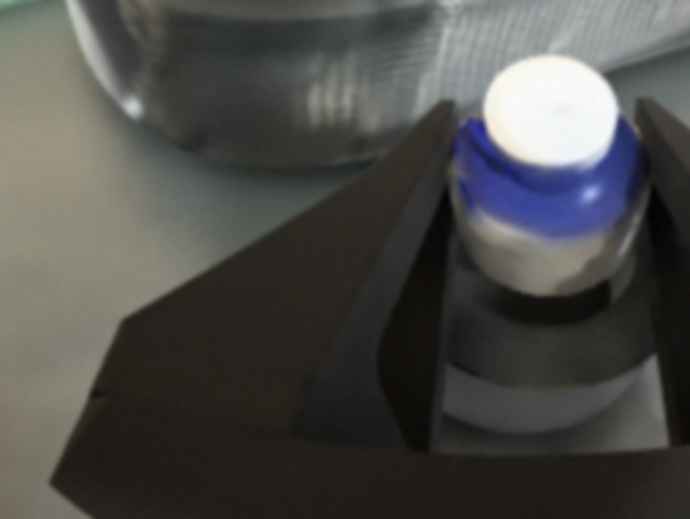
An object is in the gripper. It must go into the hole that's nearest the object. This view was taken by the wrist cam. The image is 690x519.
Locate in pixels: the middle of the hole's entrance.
[540, 236]
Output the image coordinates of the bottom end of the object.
[548, 211]
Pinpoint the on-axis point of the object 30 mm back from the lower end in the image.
[553, 119]
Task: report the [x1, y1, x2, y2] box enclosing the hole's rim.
[440, 159, 636, 325]
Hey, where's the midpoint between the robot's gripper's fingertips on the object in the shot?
[546, 126]
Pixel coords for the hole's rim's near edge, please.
[511, 321]
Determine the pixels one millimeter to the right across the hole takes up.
5.3
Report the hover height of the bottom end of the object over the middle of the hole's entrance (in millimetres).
9 mm
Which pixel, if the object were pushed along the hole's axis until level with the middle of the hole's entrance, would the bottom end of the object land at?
[539, 237]
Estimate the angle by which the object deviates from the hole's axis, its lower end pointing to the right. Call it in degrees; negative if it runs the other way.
5.9
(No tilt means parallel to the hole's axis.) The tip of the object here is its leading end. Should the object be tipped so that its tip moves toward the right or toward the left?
Its tip should move toward the left.
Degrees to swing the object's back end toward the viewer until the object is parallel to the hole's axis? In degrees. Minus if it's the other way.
-9.4
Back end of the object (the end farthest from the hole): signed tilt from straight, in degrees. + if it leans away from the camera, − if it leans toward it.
-9.4°
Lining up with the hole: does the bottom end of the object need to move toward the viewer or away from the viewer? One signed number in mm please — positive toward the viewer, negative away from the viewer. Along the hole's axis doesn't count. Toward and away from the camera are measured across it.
0
